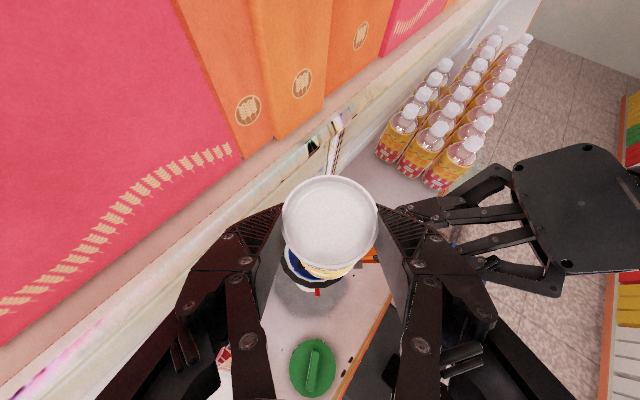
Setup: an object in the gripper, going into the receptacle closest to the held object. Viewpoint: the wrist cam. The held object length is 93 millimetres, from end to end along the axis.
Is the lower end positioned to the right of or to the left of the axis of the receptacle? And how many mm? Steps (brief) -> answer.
Lower end at [327, 247], receptacle at [316, 247]
Gap along the axis ≈ 3.6 mm
Pushed straight in, it lands at [327, 248]
Its miss has a component of 11.1 px to the right
Scale that way ≈ 0.96 px/mm
Offset = 11.1 / 0.96 = 11.6 mm
Final answer: 11.6 mm right

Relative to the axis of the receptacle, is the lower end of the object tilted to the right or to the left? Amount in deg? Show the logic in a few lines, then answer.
Lower end at [327, 247]
50 mm back along its center line: [328, 235]
If it were straight, that would be at [333, 234]
The difference has a component of 5.3 px to the left
At about 1.23 px/mm, that's 5.3 / 1.23 = 4.3 mm
Its upper end leans asin(4.3 / 50) = 5° that way, so its lower end points to the right
Final answer: 5° right

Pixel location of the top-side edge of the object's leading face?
[327, 219]

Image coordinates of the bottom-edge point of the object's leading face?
[328, 279]

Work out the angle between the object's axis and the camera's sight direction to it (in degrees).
12

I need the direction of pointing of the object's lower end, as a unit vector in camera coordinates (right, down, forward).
[0.02, 0.41, 0.91]
